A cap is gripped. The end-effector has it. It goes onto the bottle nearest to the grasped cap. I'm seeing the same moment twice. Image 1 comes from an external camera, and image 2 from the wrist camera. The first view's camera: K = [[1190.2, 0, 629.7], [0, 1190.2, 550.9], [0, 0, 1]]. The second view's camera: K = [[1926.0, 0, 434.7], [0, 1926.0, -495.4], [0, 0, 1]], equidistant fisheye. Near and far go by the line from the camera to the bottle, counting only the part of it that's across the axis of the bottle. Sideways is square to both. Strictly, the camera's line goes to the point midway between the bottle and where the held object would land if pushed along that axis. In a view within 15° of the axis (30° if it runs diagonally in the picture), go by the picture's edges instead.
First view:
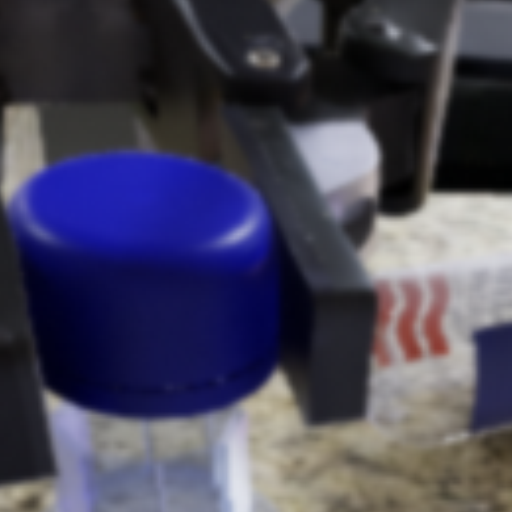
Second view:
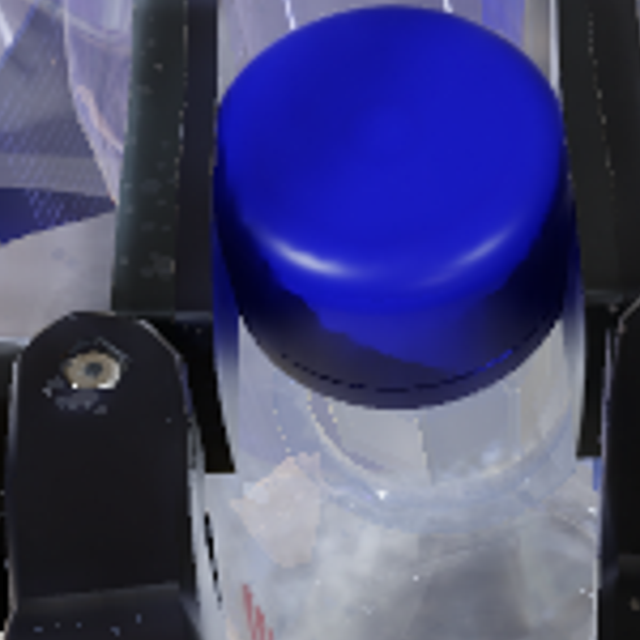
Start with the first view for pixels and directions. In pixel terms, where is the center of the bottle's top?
(148, 416)
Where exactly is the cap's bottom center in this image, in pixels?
(156, 352)
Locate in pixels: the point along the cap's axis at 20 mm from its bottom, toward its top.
(144, 201)
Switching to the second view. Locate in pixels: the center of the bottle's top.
(428, 303)
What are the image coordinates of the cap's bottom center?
(402, 262)
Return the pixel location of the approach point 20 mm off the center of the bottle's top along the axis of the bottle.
(413, 204)
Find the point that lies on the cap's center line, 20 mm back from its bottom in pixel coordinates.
(383, 133)
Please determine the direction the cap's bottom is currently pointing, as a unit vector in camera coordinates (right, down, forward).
[0.06, 0.80, 0.60]
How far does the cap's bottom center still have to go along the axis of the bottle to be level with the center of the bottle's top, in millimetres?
9 mm
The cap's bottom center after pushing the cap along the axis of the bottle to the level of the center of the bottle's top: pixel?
(409, 303)
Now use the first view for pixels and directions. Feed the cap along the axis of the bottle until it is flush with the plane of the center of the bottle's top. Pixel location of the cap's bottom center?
(162, 414)
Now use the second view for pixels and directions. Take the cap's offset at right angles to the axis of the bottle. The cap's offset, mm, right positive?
-2 mm
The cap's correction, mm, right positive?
2 mm
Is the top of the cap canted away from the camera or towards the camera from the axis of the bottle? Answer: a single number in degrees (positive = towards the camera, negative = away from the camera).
-5
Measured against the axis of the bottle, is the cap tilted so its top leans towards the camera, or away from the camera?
away
